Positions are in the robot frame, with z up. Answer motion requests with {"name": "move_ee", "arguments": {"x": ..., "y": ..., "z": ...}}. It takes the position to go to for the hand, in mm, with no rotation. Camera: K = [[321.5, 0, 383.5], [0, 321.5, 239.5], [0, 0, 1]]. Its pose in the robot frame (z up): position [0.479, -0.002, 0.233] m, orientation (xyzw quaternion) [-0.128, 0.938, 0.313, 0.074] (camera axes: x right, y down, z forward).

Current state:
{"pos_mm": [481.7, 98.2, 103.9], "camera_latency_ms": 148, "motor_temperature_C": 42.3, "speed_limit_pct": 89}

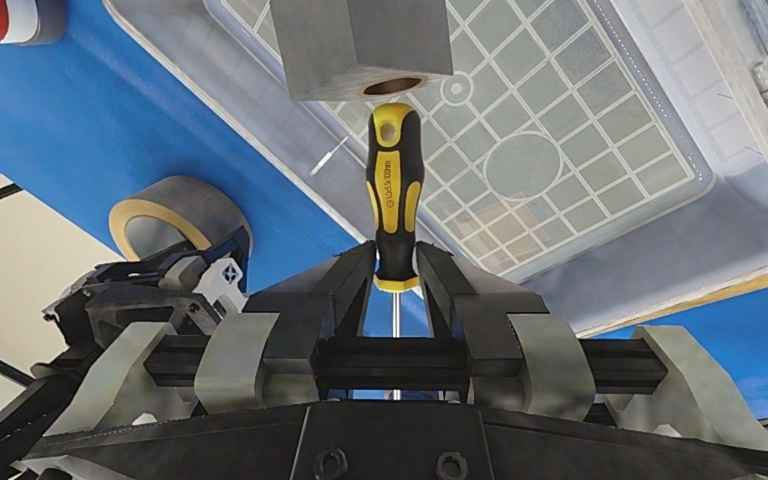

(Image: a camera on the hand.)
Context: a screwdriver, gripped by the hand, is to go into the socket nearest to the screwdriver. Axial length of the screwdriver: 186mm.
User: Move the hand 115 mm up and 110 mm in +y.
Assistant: {"name": "move_ee", "arguments": {"x": 481.7, "y": 208.2, "z": 218.9}}
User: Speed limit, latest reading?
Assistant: 89%
